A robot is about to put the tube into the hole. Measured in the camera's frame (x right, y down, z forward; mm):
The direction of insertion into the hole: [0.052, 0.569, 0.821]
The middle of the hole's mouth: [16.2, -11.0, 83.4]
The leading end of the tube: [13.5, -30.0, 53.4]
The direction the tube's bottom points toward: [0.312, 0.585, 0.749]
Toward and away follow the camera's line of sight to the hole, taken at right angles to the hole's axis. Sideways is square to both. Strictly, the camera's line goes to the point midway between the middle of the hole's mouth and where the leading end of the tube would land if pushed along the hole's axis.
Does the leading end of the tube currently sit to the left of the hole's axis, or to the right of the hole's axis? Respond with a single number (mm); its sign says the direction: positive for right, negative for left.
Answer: -1
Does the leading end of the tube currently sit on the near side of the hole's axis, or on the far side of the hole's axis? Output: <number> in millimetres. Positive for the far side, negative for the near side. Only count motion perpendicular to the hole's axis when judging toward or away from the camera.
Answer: -2
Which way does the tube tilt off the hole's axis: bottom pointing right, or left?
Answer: right
